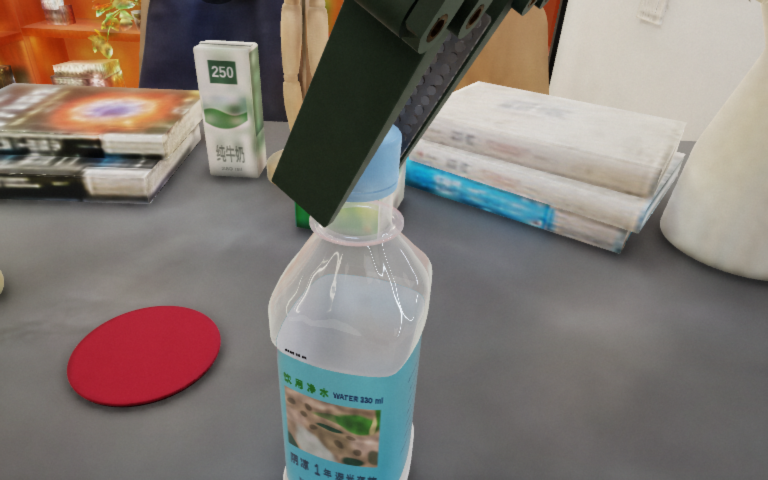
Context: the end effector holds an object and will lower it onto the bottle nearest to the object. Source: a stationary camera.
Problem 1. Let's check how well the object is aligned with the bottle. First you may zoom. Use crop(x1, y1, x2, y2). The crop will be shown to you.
crop(240, 100, 430, 290)
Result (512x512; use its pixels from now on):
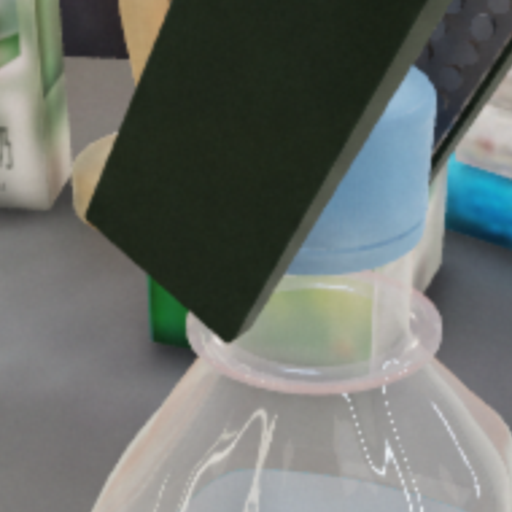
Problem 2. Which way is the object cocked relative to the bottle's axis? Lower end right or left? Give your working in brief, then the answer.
Lower end at x=301, y=218
10 mm back along its center line: x=306, y=145
If it were straight, that would be at x=302, y=144
The difference has a component of 3.3 px right
At about 8.1 px/mm, that's 3.3 / 8.1 = 0.4 mm
Its rear end leans asin(0.4 / 10) = 2° that way, so its lower end points left
=> Left
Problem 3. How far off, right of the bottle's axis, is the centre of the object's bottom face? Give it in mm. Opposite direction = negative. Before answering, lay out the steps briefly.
Lower end at x=301, y=218, bottle at x=315, y=318
Gap along the axis ≈ 13.9 mm
Pushed straight on, it lands at x=300, y=313
Its miss has a component of 15.0 px left
Scale that way ≈ 7.57 px/mm
Offset = 15.0 / 7.57 = 2.0 mm
=> -2.0
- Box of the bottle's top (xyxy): [186, 260, 442, 385]
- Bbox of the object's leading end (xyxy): [176, 166, 423, 277]
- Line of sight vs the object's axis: 64 degrees
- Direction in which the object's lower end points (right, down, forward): [-0.09, 0.84, 0.54]
